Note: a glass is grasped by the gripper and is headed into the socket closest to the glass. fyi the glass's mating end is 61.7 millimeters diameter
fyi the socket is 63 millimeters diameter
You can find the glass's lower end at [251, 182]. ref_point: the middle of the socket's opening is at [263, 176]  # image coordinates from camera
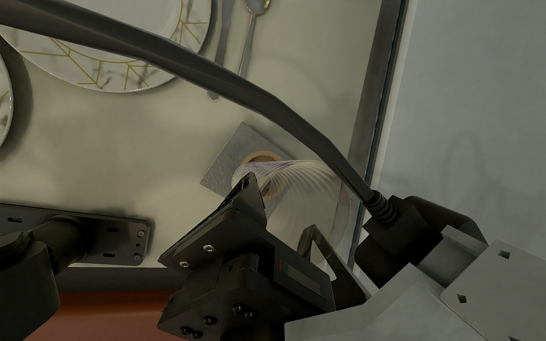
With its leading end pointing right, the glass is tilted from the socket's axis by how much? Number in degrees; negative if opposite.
-8
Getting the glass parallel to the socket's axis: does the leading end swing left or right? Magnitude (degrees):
8 degrees right
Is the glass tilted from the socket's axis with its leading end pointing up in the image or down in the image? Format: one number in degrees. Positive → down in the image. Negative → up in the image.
2
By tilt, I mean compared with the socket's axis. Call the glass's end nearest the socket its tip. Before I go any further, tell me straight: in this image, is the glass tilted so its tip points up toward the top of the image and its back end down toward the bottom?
No
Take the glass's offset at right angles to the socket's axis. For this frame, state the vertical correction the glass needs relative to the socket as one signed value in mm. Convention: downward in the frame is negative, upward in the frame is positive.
+6.0 mm
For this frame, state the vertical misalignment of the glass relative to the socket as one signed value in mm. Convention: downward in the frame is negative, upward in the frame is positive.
-6.0 mm
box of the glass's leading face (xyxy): [231, 162, 270, 201]
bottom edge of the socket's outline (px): [263, 197]
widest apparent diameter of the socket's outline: 43 px
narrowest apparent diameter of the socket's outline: 41 px
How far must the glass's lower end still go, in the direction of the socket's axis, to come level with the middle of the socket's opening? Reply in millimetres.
Unclear at this size: about 0 to 17 mm. A closer look would settle it.
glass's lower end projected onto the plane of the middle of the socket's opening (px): [250, 181]
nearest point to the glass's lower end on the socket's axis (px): [264, 177]
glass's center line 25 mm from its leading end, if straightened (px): [253, 186]
